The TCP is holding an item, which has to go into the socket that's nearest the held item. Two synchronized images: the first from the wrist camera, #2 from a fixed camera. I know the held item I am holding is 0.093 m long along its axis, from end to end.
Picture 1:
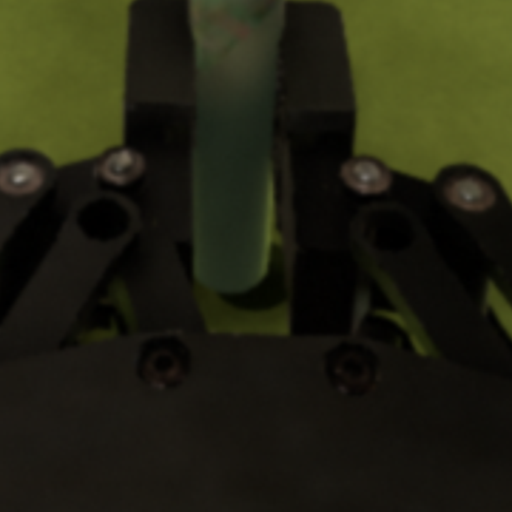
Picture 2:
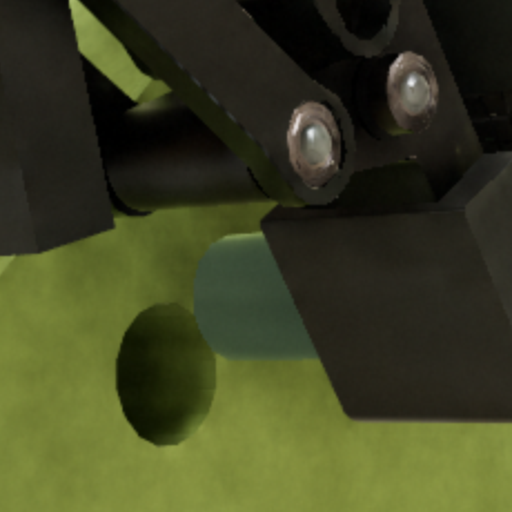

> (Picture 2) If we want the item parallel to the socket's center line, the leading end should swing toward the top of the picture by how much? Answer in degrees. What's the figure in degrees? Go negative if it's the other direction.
0
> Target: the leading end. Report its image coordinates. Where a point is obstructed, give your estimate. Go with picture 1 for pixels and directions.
(228, 265)
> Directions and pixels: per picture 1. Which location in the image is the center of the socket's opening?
(252, 272)
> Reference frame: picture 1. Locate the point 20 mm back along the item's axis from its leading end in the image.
(232, 141)
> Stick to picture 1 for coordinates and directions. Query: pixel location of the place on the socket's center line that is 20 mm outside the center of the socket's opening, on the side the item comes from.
(257, 153)
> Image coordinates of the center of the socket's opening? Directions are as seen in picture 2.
(167, 374)
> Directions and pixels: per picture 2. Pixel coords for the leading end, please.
(226, 298)
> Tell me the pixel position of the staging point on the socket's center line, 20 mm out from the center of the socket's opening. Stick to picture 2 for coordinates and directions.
(357, 371)
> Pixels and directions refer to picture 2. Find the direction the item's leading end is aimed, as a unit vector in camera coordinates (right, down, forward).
[-0.76, 0.07, 0.64]
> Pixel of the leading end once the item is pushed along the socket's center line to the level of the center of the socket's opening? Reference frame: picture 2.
(168, 301)
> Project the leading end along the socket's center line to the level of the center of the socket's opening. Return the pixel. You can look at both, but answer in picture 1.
(226, 303)
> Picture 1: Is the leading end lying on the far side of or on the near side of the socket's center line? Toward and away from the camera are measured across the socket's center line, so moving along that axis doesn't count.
near side
